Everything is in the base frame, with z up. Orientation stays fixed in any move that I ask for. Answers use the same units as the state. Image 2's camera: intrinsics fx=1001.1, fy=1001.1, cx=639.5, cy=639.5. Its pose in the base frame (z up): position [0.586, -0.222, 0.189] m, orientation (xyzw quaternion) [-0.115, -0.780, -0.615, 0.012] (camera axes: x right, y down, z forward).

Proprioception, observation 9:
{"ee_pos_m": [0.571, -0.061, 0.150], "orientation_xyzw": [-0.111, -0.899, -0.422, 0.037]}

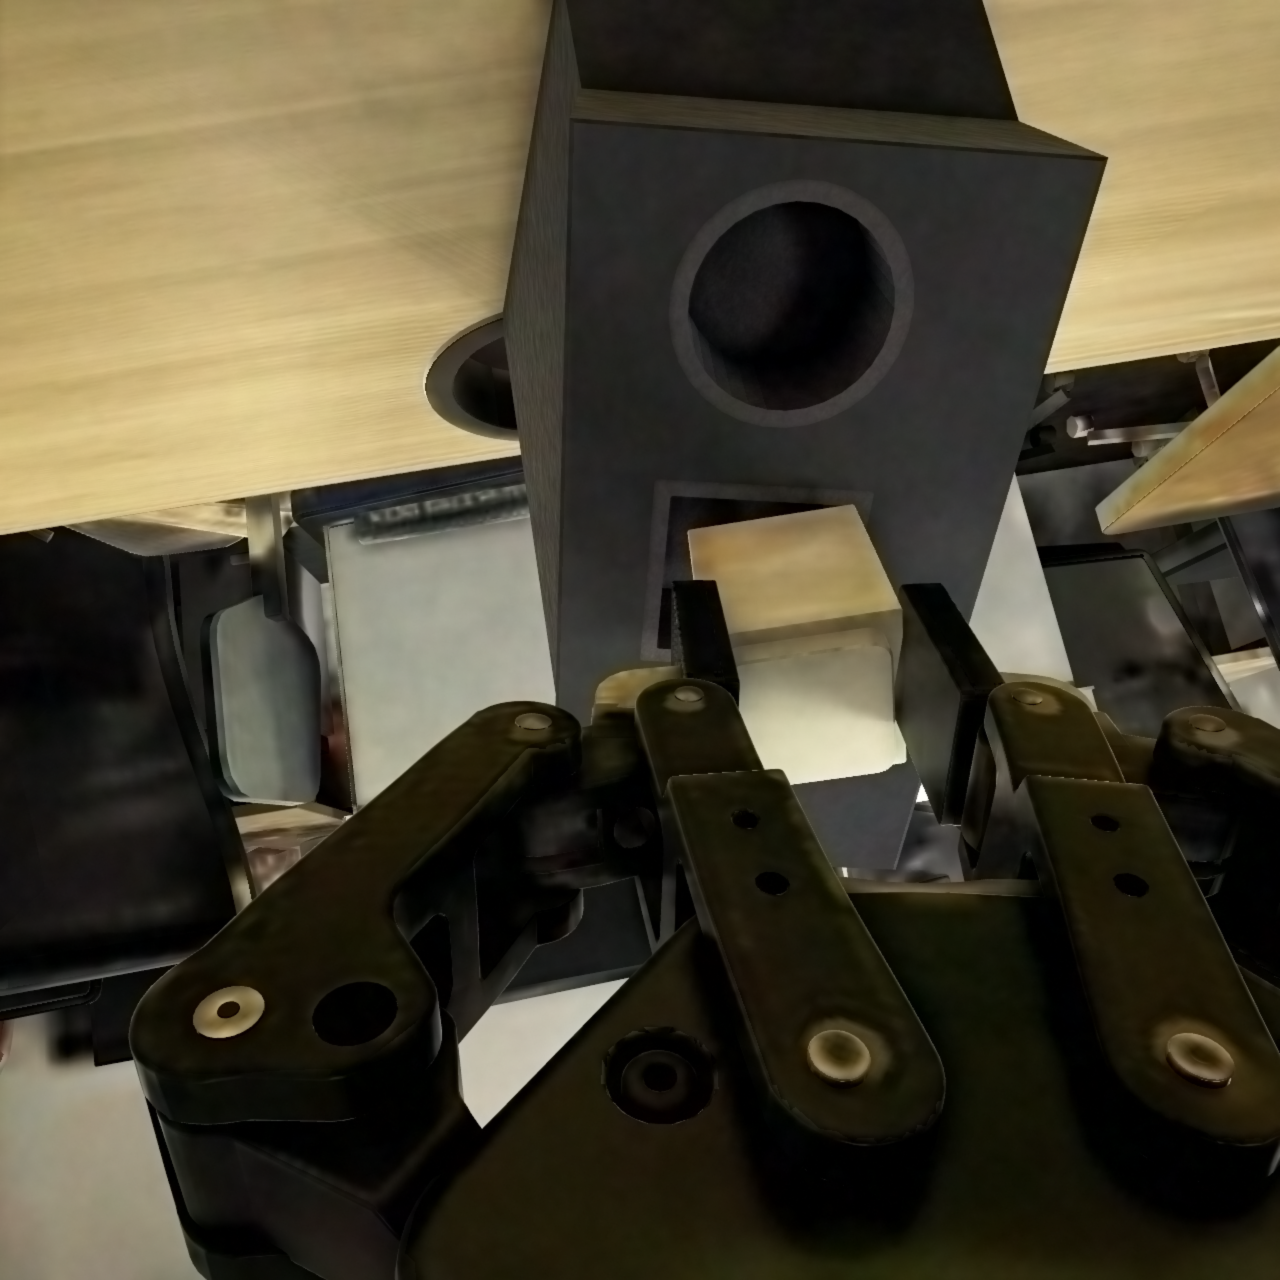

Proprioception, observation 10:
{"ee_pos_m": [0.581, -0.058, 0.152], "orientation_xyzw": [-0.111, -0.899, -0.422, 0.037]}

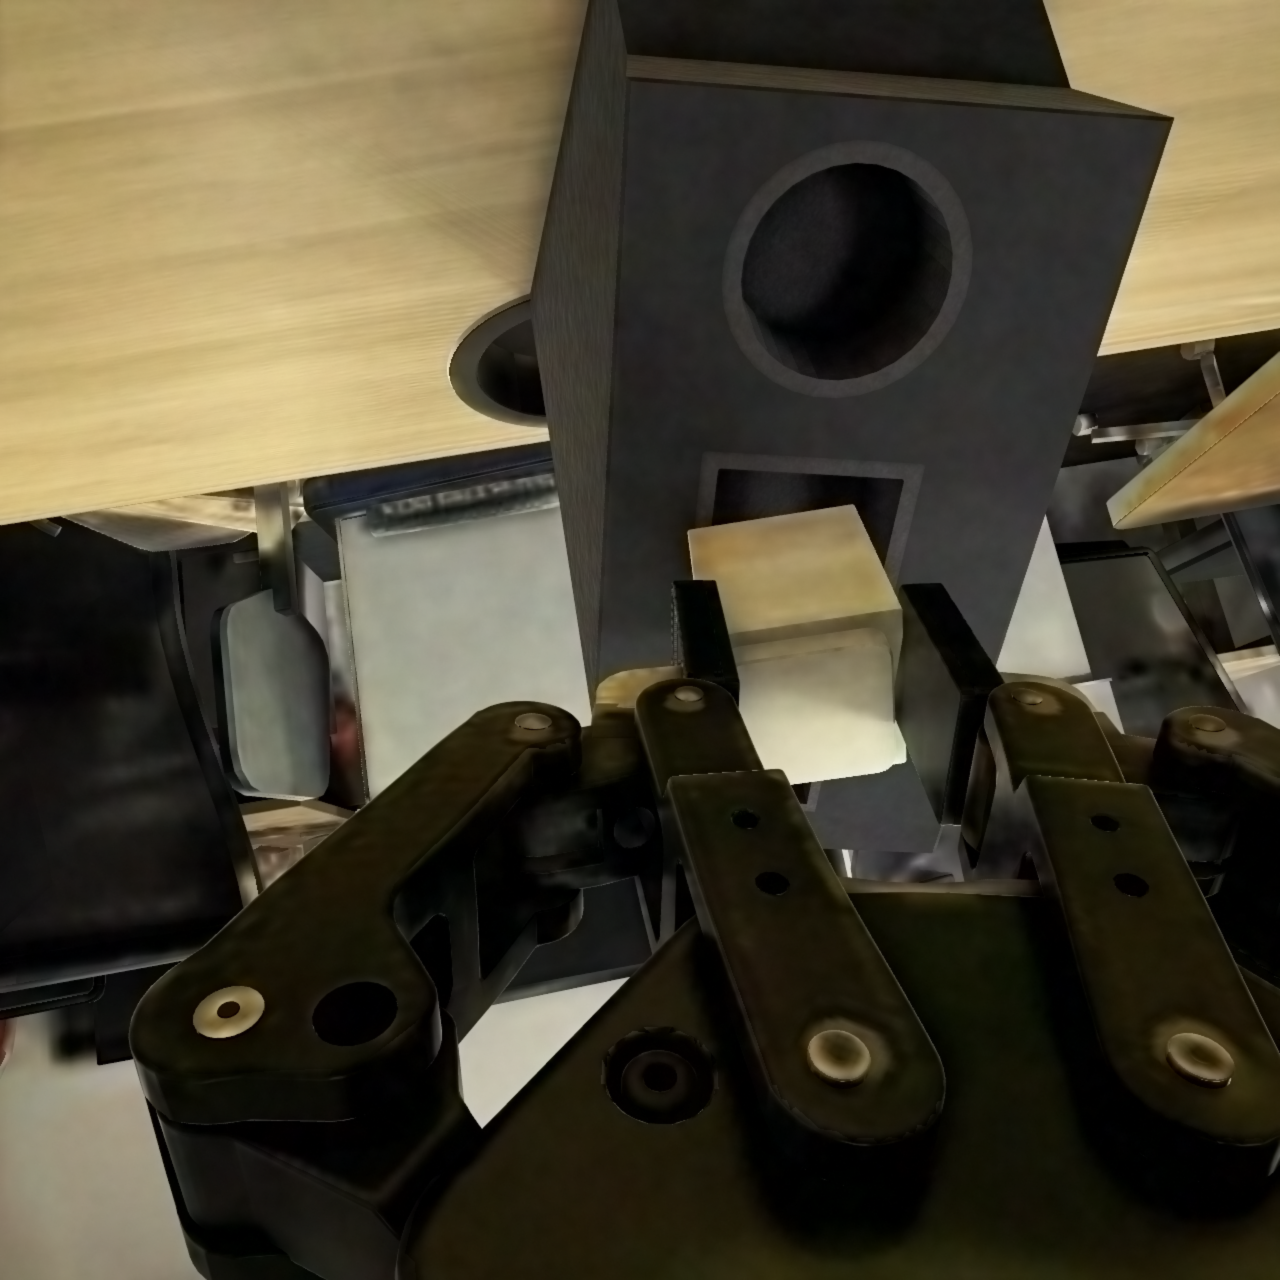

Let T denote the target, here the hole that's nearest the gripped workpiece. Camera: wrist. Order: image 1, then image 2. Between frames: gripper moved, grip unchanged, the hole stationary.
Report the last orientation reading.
[-0.111, -0.899, -0.422, 0.037]

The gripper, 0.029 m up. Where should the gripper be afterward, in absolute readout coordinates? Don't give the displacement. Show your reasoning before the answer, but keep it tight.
Now at [0.581, -0.058, 0.152]
Move by [0.000, 0.000, 0.029]
x: 0.581 + 0.000 = 0.581
y: -0.058 + 0.000 = -0.058
z: 0.152 + 0.029 = 0.181
Answer: [0.581, -0.058, 0.181]

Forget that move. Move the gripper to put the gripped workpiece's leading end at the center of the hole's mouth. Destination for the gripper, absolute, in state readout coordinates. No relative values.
[0.576, -0.052, 0.144]
